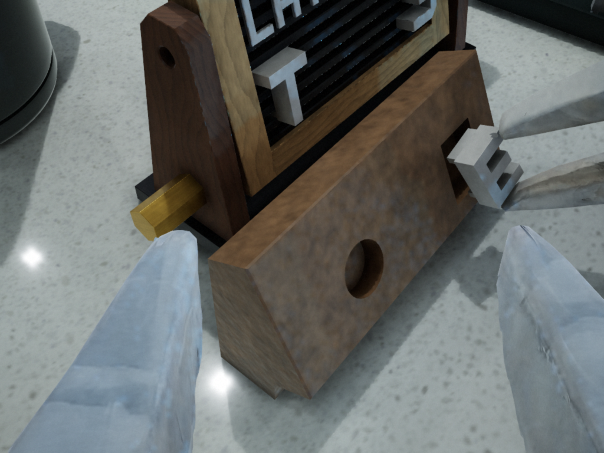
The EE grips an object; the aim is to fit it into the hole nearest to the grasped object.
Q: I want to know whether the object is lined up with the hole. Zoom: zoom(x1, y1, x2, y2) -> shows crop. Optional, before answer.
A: zoom(390, 90, 570, 270)
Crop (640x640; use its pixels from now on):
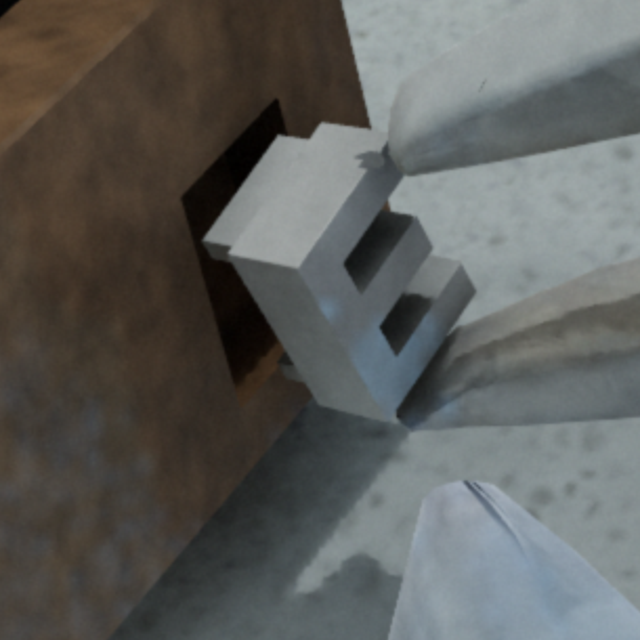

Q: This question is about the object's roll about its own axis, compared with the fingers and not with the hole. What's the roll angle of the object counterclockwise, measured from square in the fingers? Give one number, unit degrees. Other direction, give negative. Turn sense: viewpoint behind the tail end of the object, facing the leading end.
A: +9

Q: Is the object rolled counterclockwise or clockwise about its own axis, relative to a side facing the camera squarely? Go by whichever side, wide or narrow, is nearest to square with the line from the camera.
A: clockwise

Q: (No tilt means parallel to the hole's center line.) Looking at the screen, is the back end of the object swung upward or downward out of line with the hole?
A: downward

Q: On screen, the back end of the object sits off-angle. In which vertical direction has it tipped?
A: Down

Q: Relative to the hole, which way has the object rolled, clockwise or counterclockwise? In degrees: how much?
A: counterclockwise, 17 degrees

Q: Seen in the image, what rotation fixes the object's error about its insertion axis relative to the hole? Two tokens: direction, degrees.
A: clockwise 17

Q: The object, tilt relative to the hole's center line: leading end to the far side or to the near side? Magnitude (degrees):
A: far side, 7 degrees

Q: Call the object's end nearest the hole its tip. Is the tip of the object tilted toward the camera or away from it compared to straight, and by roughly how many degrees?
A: Away from the camera, 7°

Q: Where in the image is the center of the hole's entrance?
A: [259, 253]

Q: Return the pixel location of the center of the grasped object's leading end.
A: [281, 258]

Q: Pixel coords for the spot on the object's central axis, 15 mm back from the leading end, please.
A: [378, 278]

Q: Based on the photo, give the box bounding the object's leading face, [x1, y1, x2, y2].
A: [199, 133, 357, 379]

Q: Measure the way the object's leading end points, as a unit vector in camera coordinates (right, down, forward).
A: [-0.61, -0.23, 0.76]

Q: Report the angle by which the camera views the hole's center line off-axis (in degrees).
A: 58 degrees

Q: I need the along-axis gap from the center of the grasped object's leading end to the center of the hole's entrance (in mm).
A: 3.6 mm

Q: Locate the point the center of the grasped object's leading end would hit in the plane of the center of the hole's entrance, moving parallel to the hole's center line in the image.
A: [256, 256]
